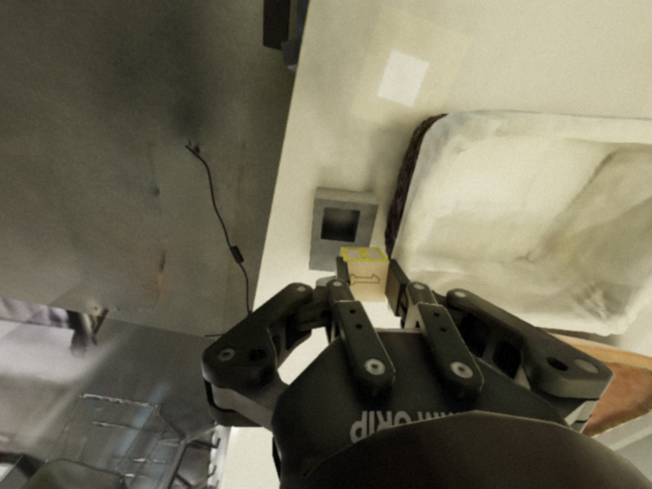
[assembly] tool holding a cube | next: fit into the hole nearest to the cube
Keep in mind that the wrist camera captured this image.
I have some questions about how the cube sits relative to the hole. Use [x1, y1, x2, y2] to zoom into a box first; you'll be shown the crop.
[270, 180, 430, 340]
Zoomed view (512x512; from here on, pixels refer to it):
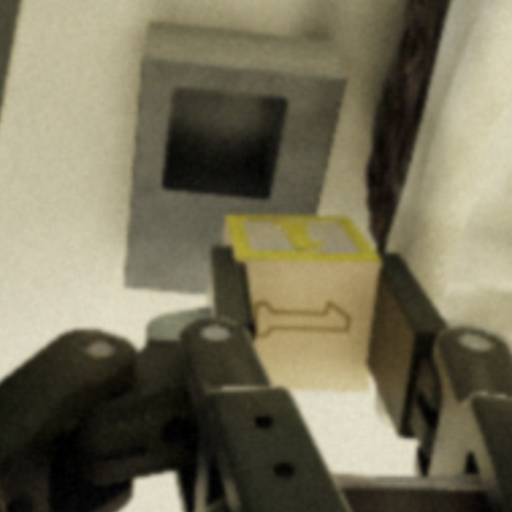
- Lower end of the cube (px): [283, 274]
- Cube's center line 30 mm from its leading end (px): [302, 328]
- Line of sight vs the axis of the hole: 26°
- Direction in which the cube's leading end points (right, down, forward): [0.00, -0.29, 0.96]
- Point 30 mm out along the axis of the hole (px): [225, 200]
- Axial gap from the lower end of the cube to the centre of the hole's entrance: 37.2 mm
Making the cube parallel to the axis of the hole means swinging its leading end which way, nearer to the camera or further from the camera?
Nearer
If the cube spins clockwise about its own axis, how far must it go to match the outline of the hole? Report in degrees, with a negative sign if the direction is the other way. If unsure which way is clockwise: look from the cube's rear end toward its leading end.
5
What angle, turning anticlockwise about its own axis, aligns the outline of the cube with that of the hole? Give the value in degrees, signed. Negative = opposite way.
-5
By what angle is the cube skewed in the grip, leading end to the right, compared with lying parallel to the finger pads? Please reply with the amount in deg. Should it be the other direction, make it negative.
0
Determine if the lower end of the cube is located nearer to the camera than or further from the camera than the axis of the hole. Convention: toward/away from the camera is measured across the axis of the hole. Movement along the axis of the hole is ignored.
Further
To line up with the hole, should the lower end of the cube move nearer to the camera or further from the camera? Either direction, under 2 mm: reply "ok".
Nearer
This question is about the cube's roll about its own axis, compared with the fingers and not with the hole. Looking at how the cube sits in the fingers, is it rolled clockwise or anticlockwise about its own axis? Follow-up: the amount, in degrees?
Anticlockwise, 1°
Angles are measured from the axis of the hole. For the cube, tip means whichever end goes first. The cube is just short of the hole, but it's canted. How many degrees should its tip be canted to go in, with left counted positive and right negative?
-3°
